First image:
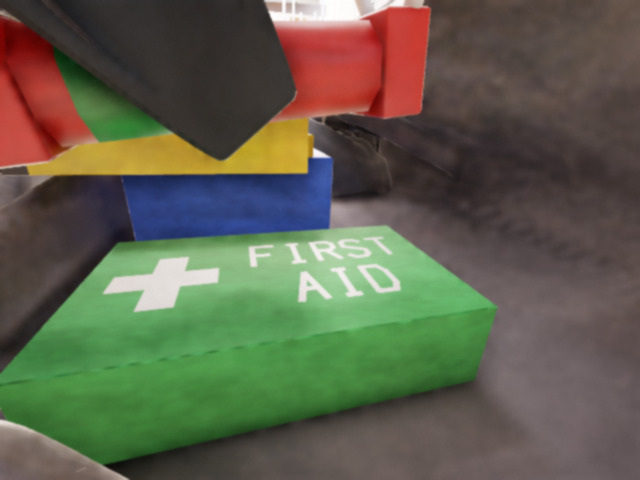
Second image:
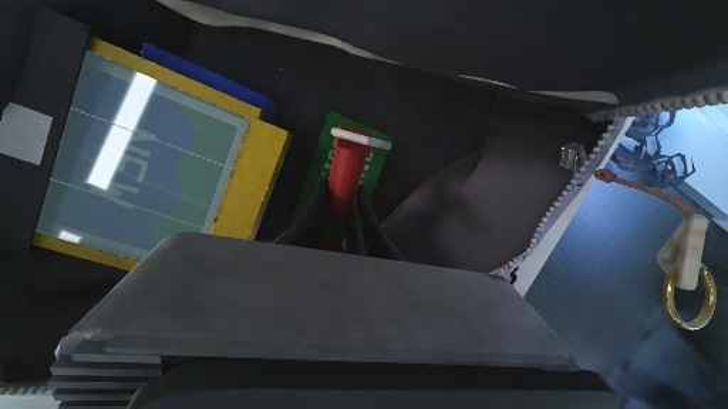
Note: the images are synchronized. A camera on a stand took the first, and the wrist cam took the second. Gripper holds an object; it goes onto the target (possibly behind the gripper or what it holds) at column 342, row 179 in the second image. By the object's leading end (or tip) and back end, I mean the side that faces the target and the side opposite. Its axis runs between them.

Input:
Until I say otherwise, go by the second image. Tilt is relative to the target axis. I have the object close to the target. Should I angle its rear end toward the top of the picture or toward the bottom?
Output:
Top
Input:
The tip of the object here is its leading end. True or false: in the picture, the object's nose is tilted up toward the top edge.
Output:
True
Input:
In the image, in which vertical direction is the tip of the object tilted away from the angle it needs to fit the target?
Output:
Up
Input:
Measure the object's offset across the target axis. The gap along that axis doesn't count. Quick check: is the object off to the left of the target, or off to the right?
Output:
It's off to the left.
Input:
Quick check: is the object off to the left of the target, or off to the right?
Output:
It's off to the left.
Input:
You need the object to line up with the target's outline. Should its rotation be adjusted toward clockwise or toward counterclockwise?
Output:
It should be adjusted toward clockwise.
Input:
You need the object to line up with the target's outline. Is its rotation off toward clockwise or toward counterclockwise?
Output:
It's off toward counterclockwise.
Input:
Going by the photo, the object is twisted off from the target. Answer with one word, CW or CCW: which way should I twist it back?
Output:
CW
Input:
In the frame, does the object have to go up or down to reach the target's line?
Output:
It has to go up in the frame.
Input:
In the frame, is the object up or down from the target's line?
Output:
It's down from the line in the frame.
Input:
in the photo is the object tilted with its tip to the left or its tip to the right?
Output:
left
